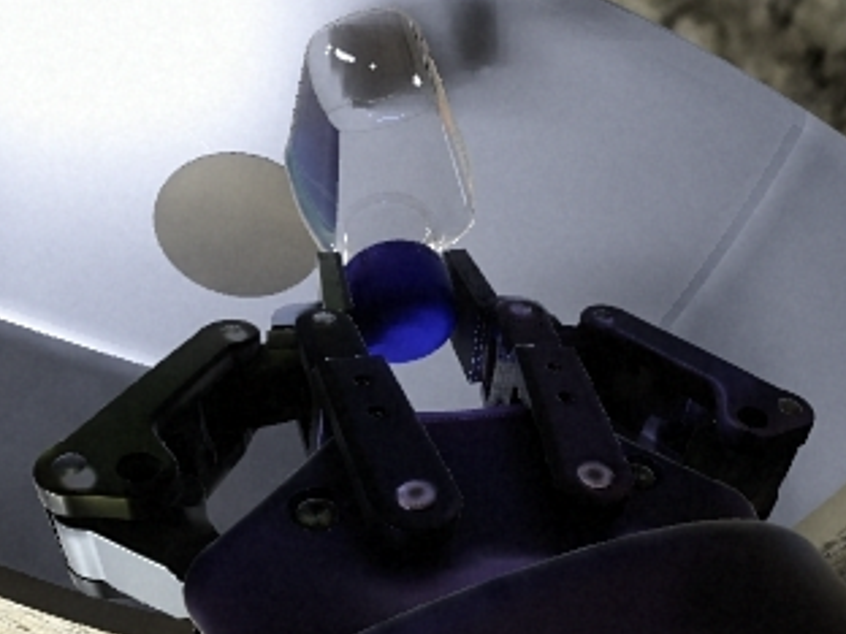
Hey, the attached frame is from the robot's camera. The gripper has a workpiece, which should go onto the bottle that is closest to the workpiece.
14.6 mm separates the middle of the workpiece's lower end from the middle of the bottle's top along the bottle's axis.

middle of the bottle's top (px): [388, 245]
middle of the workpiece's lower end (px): [392, 281]
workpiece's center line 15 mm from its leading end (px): [400, 321]
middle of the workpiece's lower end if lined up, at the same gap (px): [390, 277]
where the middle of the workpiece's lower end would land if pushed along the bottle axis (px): [390, 249]
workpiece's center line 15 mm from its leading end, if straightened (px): [395, 318]

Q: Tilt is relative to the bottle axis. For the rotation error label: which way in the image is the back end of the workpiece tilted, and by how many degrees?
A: Right, 5°

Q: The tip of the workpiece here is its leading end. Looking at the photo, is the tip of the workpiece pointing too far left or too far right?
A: It's pointing too far left.

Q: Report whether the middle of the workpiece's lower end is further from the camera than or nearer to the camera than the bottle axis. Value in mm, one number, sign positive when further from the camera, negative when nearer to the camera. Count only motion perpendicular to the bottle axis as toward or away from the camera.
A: 2

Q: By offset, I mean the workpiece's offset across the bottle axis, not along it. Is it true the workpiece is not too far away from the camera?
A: No

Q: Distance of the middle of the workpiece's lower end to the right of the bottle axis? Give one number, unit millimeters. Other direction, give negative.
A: 1
